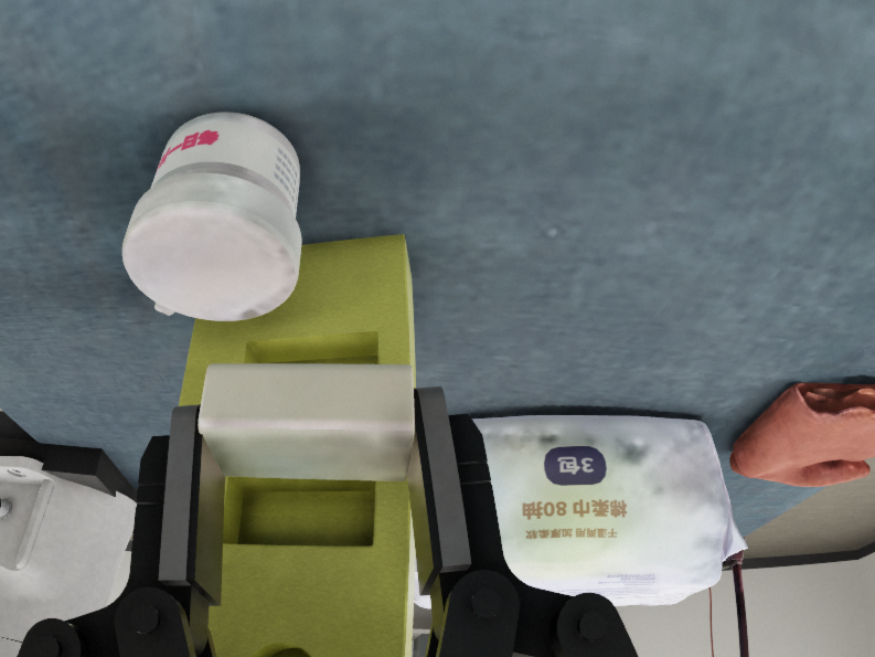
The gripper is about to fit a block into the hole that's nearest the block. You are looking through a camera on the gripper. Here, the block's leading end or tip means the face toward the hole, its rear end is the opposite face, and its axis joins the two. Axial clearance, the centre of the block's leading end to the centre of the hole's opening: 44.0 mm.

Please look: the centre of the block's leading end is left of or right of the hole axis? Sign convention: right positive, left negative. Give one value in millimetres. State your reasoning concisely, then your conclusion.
Leading end at (315, 449), hole at (296, 509)
Gap along the axis ≈ 44.0 mm
Pushed straight in, it lands at (347, 509)
Its miss has a component of 51.1 px right
Scale that way ≈ 3.33 px/mm
Offset = 51.1 / 3.33 = 15.3 mm
Final answer: 15.3
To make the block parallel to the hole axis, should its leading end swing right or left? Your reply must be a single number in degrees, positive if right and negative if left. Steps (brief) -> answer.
Leading end at (315, 449)
20 mm back along its center line: (308, 407)
If it were straight, that would be at (292, 409)
The difference has a component of 15.2 px right
At about 4.98 px/mm, that's 15.2 / 4.98 = 3.1 mm
Its rear end leans asin(3.1 / 20) = 9° that way, so its leading end points left
Final answer: 9
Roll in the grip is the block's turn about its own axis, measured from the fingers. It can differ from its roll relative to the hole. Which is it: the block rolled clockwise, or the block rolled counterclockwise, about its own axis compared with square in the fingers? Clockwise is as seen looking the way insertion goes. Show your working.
Across its leading end, its midline runs from (227, 447) to (405, 451)
Square in the fingers, that would run from (226, 455) to (404, 442)
So it's rolled about 6° clockwise
Final answer: Clockwise
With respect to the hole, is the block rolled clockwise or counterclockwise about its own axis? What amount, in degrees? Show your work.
Across its leading end, its midline runs from (227, 447) to (405, 451)
Matched to the hole, that would run from (227, 446) to (405, 452)
So it's rolled about 1° counterclockwise
Final answer: Counterclockwise, 1 degree
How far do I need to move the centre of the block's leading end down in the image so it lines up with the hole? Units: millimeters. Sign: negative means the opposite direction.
-1.9
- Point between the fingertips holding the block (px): (310, 440)
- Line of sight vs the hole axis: 23 degrees
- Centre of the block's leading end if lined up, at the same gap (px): (250, 451)
